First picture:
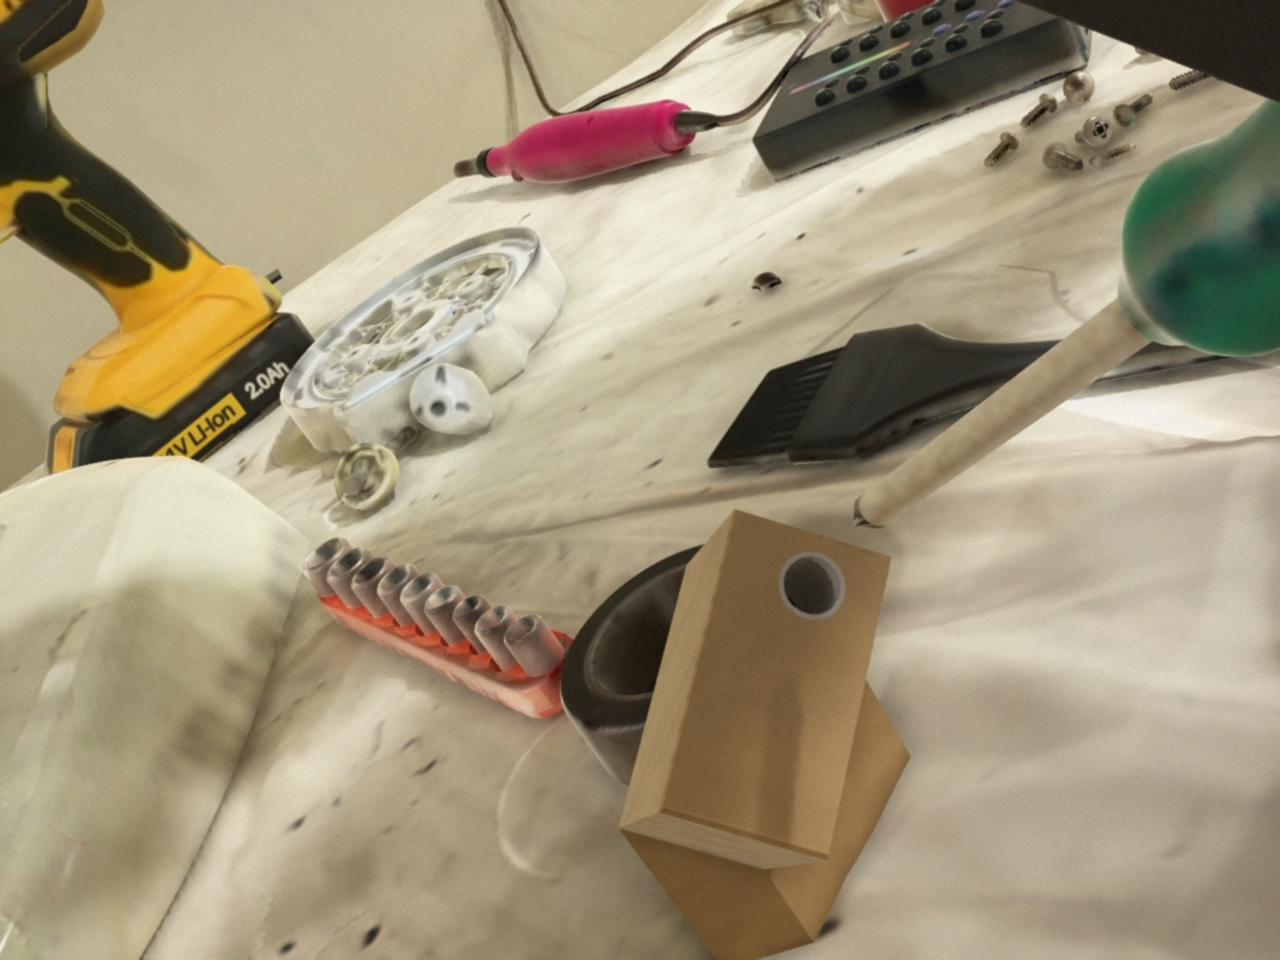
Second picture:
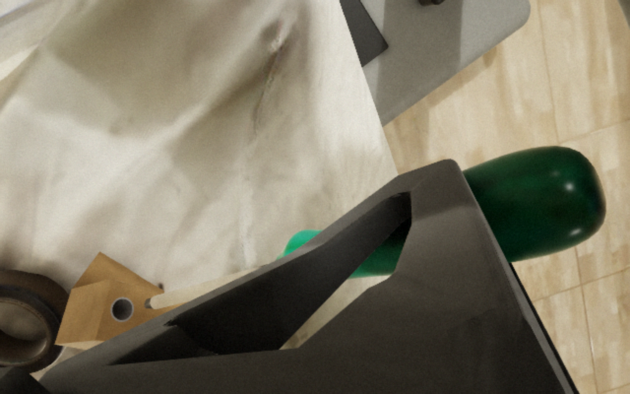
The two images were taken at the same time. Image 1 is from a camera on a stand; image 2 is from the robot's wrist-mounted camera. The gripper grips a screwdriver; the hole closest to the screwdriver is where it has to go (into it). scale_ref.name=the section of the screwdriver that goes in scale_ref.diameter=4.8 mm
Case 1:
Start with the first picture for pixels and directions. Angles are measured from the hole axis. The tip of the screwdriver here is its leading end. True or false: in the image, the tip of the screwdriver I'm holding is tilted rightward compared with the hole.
False

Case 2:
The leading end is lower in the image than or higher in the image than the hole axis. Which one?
Higher

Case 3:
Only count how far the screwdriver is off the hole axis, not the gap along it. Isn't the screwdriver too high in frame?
Yes
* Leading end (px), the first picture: (857, 521)
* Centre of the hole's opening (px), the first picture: (812, 585)
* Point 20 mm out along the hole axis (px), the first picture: (855, 552)
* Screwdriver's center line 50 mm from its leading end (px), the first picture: (1040, 390)
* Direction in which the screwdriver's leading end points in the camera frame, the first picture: [-0.21, 0.28, 0.94]
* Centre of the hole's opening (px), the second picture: (122, 309)
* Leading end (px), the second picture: (145, 305)
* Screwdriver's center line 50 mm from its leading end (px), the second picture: (234, 281)
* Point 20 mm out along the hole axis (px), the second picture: (149, 304)
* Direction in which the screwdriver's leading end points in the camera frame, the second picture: [-0.76, 0.28, 0.59]
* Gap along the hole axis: 22.7 mm
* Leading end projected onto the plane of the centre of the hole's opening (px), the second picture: (114, 310)
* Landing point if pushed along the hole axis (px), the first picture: (809, 562)

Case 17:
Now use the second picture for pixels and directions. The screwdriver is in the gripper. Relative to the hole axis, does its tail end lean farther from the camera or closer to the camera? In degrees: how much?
0 degrees

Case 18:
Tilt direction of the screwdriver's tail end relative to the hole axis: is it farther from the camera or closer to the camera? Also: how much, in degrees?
0 degrees
